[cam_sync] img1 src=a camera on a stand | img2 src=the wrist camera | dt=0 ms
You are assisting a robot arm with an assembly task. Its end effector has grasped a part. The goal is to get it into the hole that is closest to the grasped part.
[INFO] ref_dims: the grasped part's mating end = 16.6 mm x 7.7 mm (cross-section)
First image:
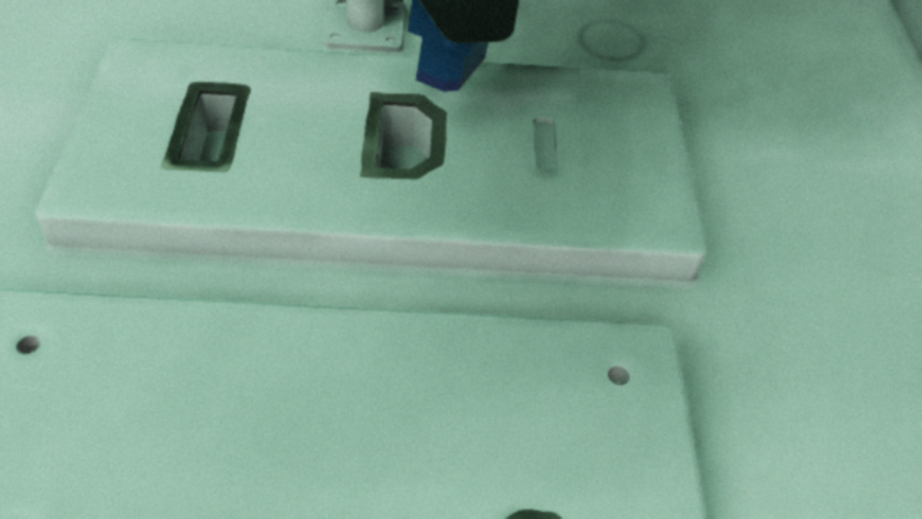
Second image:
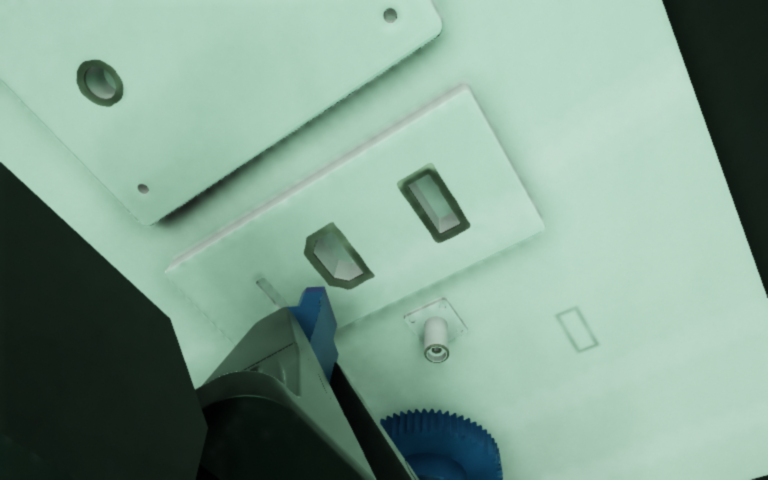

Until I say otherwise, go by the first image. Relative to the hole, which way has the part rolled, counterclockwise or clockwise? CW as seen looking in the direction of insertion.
clockwise
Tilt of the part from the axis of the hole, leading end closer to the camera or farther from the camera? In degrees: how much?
closer, 4 degrees
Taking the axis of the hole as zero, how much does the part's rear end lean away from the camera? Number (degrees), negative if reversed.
4
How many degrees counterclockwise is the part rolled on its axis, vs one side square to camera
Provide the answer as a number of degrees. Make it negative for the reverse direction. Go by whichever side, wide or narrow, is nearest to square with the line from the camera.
-18
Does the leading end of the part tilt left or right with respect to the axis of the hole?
left
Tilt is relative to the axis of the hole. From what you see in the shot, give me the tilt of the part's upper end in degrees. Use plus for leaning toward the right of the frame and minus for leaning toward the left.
6°
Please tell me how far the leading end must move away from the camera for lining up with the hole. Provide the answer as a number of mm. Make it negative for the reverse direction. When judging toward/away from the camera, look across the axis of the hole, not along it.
-6.2
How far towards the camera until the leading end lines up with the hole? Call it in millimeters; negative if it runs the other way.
6.2
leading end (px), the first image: x=453, y=66
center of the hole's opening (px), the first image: x=405, y=135
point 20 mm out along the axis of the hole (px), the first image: x=407, y=50
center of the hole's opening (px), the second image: x=335, y=259
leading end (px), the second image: x=319, y=306
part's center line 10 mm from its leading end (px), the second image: x=311, y=330
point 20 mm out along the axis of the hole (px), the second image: x=324, y=297
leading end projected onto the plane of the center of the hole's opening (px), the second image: x=326, y=284
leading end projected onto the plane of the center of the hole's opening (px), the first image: x=449, y=116
